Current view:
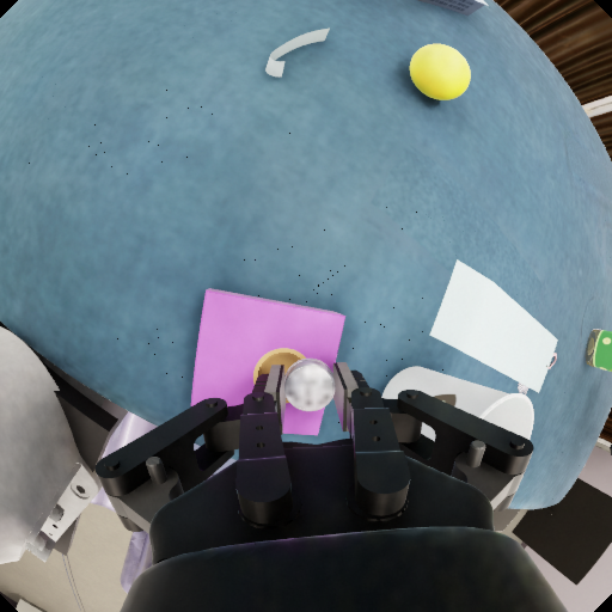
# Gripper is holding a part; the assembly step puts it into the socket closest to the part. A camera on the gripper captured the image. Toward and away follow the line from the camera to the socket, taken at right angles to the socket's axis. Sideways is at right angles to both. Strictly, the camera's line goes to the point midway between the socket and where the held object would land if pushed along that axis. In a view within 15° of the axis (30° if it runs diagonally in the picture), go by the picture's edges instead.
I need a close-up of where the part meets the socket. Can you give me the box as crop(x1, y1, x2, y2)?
crop(200, 270, 380, 450)
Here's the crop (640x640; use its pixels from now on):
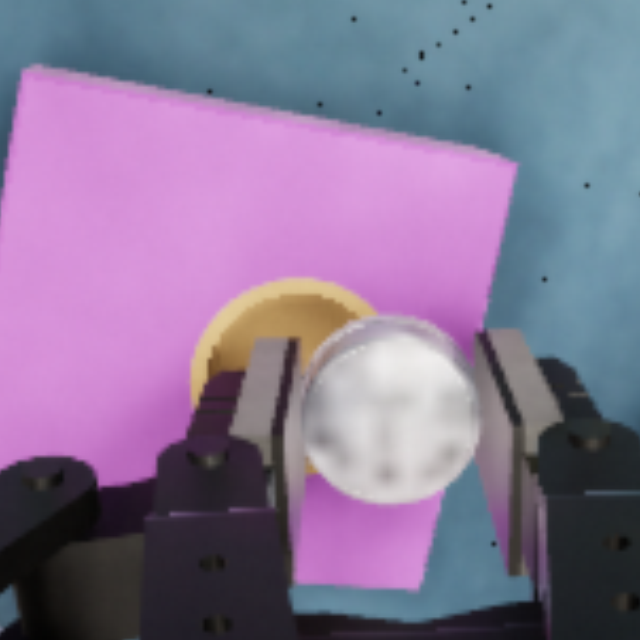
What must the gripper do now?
Tilt the part's rear end 10° right and 8° farther from the camera, pivoting on its leading end. Move the part 11.4 mm left and 7.4 mm closer to the camera. Then push it straight in.
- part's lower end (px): (388,398)
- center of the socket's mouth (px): (296,380)
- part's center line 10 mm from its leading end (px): (391,420)
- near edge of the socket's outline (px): (252,306)
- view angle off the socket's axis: 22°
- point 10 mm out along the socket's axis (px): (306,402)
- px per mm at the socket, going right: 6.1
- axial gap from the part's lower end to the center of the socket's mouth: 7.7 mm
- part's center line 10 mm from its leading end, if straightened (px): (405,421)
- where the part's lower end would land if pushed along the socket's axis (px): (377,382)
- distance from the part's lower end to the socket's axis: 13.7 mm
